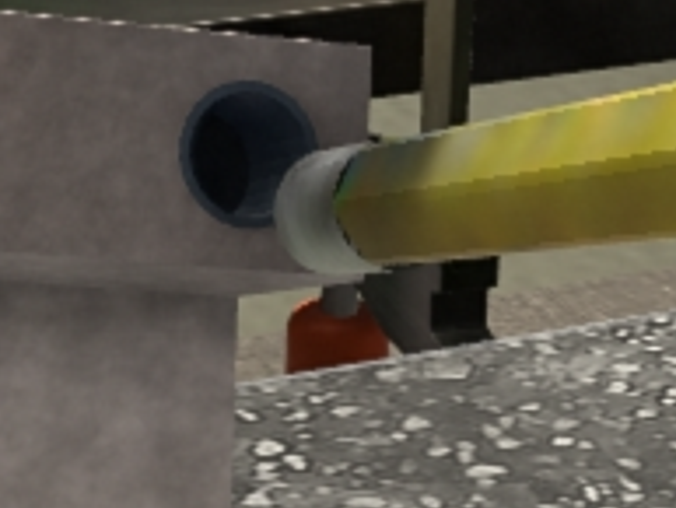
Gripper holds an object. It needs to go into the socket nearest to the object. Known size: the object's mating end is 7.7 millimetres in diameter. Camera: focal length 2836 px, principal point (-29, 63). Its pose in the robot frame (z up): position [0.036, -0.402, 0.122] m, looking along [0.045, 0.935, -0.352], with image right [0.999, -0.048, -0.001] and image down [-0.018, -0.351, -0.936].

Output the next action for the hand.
Move the object 4.8 mm up in the image and 2.7 mm away from the camera. Then slide it straight in.
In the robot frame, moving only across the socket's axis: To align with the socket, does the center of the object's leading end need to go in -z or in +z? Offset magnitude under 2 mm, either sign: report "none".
+z
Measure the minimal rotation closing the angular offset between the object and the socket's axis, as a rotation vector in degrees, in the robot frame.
[-1, 1, 2]
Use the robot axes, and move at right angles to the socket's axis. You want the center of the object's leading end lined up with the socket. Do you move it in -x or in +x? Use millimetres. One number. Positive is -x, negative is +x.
-1.6
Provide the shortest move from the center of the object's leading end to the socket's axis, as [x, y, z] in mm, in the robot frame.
[1.6, 2.8, 4.5]
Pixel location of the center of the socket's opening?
(249, 154)
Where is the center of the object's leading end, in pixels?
(319, 214)
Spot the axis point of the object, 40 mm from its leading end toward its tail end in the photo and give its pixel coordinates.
(610, 172)
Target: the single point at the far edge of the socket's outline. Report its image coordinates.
(307, 141)
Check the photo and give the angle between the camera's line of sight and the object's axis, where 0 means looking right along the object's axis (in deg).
21°
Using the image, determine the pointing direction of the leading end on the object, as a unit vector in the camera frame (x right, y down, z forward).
[-0.24, 0.10, 0.97]
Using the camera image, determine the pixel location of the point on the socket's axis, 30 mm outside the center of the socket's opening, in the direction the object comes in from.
(434, 106)
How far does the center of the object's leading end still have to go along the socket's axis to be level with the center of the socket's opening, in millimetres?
16.1 mm
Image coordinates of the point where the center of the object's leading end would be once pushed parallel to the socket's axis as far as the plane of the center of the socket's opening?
(229, 231)
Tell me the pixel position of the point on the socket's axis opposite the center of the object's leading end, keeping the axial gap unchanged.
(341, 130)
